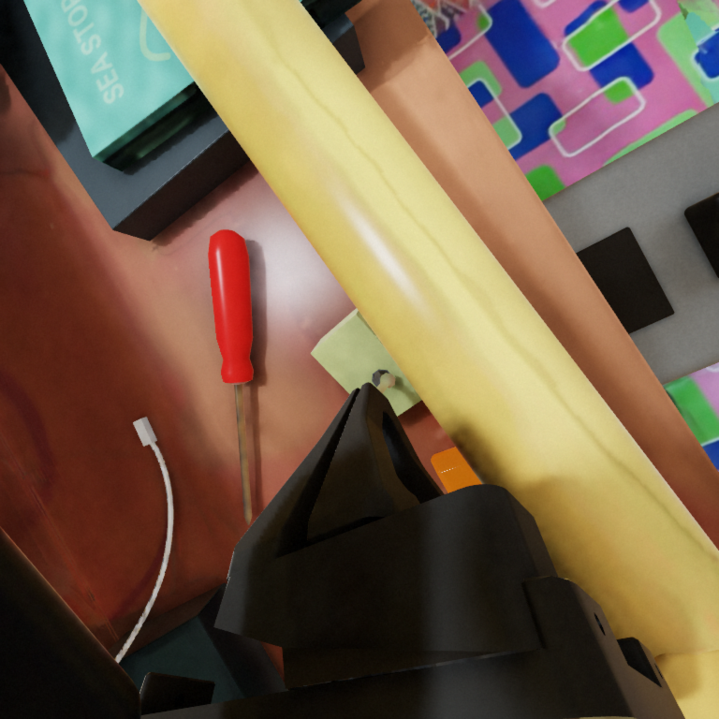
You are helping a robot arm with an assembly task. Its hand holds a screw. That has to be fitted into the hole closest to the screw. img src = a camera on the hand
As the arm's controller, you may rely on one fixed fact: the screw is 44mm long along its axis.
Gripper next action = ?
Swing the screw's tail end 11 degrees right and 7 degrees away from the camera, pivoting on its leading end. Move the screw 3.1 mm left and 1.7 mm away from the camera. Then slide it straight in.
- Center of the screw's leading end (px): (388, 379)
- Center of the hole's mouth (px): (382, 378)
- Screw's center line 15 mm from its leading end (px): (380, 389)
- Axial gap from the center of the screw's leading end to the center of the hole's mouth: 3.4 mm
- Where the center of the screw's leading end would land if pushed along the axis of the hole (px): (388, 376)
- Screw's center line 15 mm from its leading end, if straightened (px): (386, 393)
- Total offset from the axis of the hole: 3.6 mm
